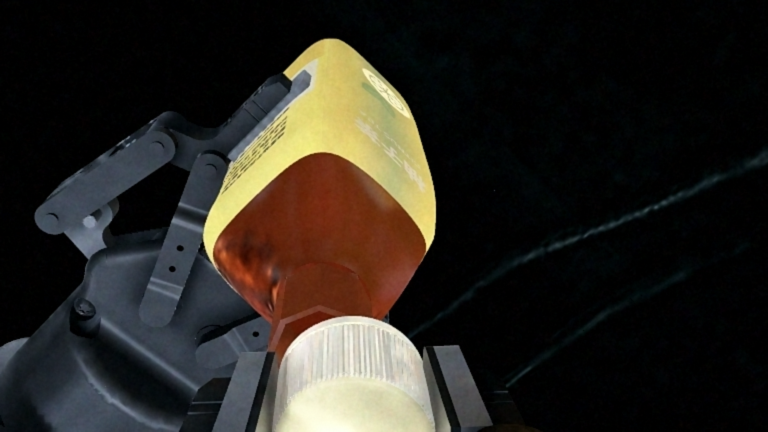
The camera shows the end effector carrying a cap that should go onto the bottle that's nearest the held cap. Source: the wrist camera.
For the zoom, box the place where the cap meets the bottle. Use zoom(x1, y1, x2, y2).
zoom(200, 122, 510, 432)
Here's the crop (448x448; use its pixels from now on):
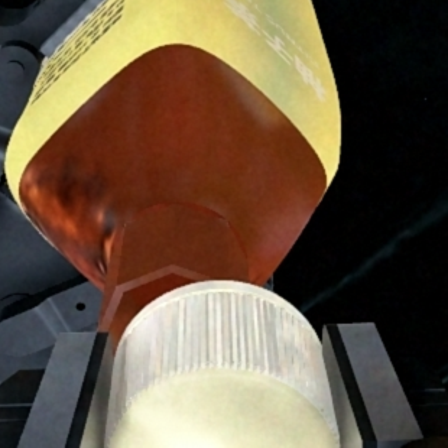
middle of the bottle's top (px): (175, 332)
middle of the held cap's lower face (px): (221, 376)
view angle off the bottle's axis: 33 degrees
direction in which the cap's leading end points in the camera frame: [-0.05, -0.28, 0.96]
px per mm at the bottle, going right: 6.3
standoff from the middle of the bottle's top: 17.0 mm
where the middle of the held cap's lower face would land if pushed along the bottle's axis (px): (219, 312)
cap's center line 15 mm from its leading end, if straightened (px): (223, 443)
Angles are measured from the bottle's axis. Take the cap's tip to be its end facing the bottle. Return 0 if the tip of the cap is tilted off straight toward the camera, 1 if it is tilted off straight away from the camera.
1
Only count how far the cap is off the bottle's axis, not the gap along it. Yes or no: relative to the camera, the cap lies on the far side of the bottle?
No
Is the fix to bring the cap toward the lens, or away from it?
Away from the lens, 3.7 mm.
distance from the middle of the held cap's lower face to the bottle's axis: 7.9 mm
